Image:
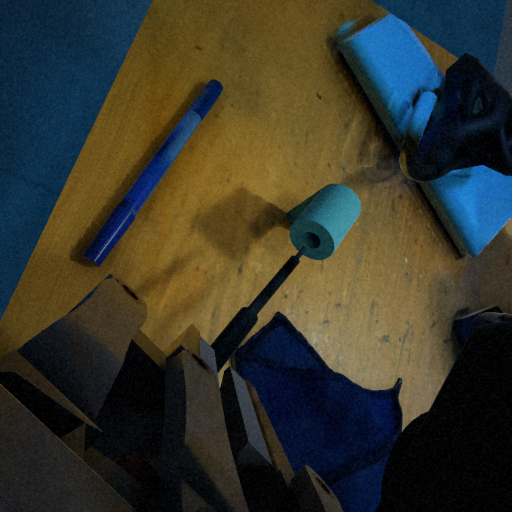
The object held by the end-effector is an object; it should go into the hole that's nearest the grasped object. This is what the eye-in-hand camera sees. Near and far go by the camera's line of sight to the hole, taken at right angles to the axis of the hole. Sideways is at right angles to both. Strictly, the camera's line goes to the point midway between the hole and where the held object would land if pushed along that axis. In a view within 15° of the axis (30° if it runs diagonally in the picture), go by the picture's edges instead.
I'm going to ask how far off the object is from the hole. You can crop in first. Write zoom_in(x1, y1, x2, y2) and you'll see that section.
zoom_in(260, 210, 360, 310)
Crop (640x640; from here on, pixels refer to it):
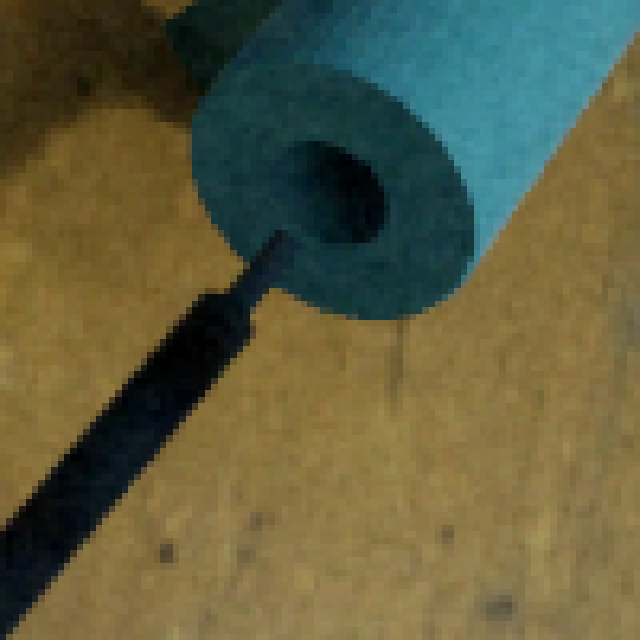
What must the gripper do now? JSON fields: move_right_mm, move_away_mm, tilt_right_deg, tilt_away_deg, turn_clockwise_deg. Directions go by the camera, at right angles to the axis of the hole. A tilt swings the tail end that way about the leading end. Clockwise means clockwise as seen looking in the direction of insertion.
{"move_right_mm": 0.3, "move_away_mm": -0.2, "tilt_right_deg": 1, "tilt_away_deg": -1, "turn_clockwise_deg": 0}
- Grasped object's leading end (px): [285, 244]
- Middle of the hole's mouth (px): [329, 193]
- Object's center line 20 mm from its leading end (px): [148, 415]
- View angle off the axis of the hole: 45°
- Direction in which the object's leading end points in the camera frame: [0.53, -0.58, 0.62]
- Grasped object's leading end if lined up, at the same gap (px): [289, 245]
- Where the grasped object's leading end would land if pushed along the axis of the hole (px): [325, 192]
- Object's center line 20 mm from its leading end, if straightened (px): [153, 416]
